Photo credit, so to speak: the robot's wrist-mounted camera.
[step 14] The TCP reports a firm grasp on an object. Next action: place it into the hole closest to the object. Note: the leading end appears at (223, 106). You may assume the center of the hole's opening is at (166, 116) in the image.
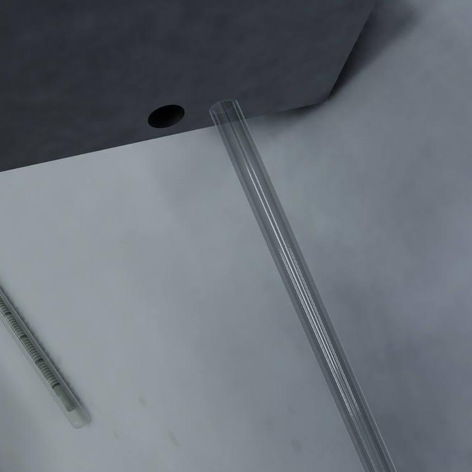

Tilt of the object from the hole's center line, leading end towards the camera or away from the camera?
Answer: towards
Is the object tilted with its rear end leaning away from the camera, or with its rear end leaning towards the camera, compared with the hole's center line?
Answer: away
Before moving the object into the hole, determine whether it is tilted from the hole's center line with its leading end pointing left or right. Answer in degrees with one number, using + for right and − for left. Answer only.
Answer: 3
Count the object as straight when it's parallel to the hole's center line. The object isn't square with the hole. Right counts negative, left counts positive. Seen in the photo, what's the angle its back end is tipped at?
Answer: 3°
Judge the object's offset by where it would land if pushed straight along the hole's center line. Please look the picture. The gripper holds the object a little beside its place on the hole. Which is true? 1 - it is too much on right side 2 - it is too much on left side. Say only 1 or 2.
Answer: 1
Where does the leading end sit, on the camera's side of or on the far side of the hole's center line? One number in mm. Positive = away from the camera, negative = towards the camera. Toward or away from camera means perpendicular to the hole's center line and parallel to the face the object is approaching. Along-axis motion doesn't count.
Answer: 0.5
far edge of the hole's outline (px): (172, 125)
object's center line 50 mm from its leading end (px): (311, 311)
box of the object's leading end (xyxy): [209, 98, 237, 114]
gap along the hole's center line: 2.7 mm
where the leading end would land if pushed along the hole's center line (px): (218, 96)
